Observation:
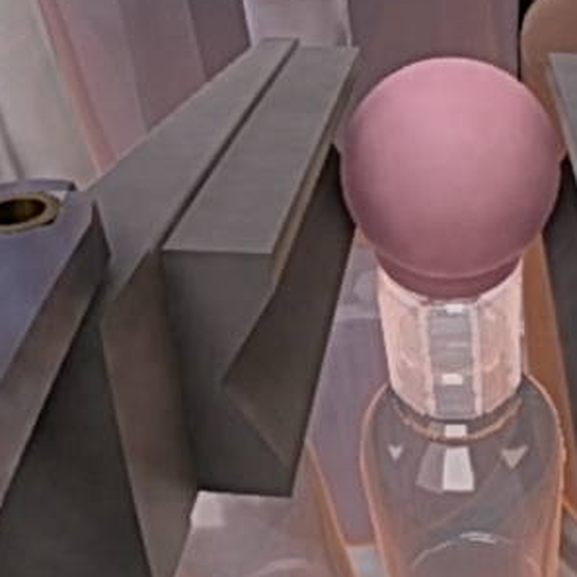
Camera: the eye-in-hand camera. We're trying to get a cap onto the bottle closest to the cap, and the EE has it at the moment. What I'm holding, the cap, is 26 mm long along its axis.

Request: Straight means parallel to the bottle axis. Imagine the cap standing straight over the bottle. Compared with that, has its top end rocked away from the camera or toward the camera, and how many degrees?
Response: Toward the camera, 9.8 degrees.
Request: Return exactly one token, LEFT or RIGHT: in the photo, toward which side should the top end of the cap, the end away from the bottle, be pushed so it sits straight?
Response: LEFT
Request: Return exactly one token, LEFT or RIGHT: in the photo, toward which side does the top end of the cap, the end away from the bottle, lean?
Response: RIGHT
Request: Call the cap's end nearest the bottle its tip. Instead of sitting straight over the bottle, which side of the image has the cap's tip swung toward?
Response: Left
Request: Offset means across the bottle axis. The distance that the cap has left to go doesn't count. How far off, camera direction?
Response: 2.3 mm too far from the camera.
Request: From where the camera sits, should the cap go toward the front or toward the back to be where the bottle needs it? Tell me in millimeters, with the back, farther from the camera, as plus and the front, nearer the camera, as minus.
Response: -2.3 mm
